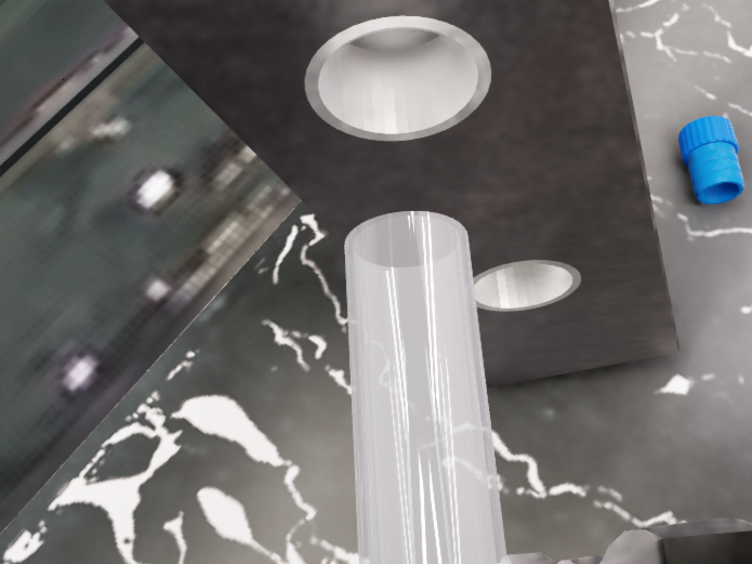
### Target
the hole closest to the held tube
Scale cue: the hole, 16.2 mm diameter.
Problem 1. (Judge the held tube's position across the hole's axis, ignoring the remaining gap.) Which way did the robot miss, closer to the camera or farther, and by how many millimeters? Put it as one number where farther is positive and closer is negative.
+5 mm
